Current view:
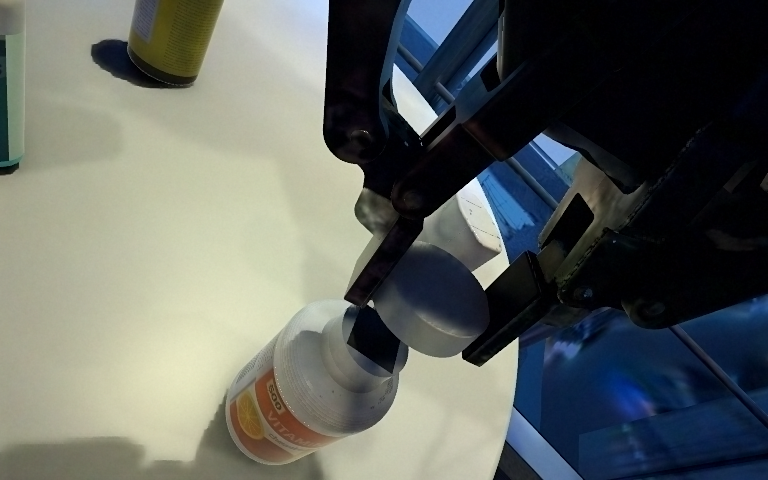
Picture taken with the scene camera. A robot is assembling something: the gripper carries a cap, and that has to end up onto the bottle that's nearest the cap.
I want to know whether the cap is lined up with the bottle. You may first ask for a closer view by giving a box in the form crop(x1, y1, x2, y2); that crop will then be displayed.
crop(290, 200, 520, 430)
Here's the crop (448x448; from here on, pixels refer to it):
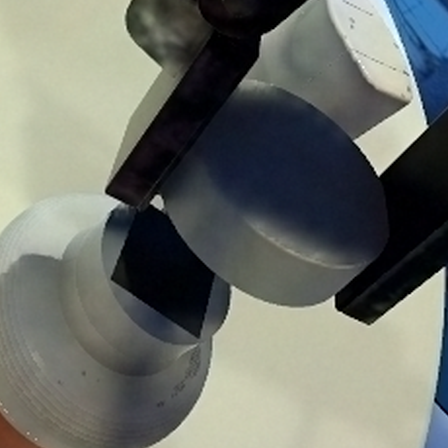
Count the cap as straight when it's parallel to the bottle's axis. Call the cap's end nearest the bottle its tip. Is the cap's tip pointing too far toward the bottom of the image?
Yes
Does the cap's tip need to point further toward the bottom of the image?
No
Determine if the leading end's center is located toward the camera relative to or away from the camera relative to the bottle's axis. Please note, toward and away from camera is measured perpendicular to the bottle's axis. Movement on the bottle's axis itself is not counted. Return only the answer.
away
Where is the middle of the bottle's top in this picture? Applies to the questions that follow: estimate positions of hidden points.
[169, 265]
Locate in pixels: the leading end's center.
[257, 204]
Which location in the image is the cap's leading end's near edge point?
[192, 251]
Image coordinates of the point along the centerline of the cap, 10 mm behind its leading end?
[288, 170]
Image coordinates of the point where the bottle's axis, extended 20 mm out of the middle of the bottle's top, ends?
[233, 220]
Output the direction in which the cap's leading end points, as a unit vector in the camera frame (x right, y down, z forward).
[-0.46, 0.69, 0.56]
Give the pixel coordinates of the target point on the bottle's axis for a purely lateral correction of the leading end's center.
[252, 207]
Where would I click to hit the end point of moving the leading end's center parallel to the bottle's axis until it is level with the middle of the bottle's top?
[175, 262]
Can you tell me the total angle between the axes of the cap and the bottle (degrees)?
10
